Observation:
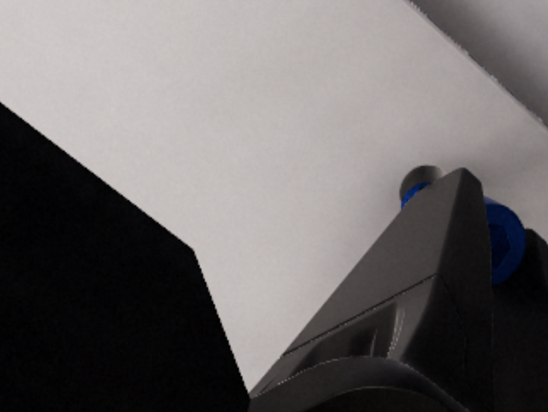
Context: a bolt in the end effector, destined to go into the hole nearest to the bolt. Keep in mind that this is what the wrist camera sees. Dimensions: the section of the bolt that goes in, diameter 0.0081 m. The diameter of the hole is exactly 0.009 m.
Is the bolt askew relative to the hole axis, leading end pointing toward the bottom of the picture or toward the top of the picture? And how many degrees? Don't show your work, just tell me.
Down, 3°
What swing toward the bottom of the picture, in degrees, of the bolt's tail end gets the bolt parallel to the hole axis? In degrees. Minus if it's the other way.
+3
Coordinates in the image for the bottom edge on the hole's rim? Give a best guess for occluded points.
x=425, y=216
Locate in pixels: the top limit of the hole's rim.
x=425, y=165
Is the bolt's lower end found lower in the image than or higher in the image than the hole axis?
Lower
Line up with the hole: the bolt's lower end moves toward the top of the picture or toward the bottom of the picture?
Up
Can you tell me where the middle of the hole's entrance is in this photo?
x=425, y=191
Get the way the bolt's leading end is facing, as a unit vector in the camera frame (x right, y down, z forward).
[-0.37, -0.11, 0.92]
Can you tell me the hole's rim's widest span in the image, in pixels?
52 px
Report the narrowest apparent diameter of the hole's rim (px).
47 px
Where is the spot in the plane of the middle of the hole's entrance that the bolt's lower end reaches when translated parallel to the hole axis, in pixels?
x=418, y=201
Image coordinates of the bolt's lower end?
x=422, y=205
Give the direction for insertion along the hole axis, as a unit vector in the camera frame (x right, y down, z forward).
[-0.33, -0.17, 0.93]
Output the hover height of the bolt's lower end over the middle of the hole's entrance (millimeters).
2.1 mm
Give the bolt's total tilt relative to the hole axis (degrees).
4°
